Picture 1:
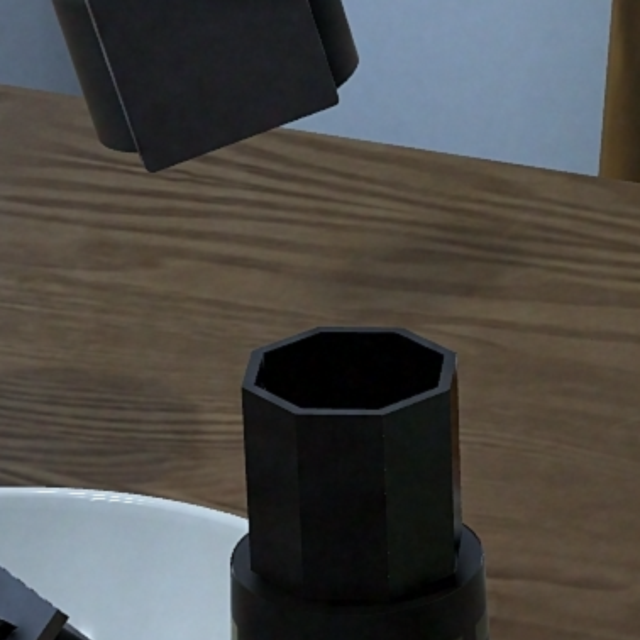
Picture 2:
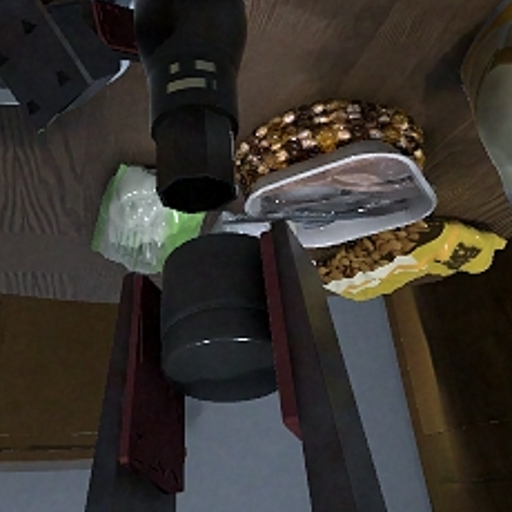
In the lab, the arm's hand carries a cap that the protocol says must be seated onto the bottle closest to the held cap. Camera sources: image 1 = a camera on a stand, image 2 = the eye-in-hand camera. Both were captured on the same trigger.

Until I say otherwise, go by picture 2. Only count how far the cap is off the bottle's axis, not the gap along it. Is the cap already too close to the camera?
Yes

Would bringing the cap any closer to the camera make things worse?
Yes

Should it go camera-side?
No.

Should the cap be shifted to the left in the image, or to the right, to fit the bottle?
It should be shifted to the left.

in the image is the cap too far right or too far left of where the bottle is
too far right

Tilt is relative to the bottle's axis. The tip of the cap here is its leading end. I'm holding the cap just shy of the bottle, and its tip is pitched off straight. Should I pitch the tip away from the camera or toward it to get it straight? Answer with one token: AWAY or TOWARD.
TOWARD
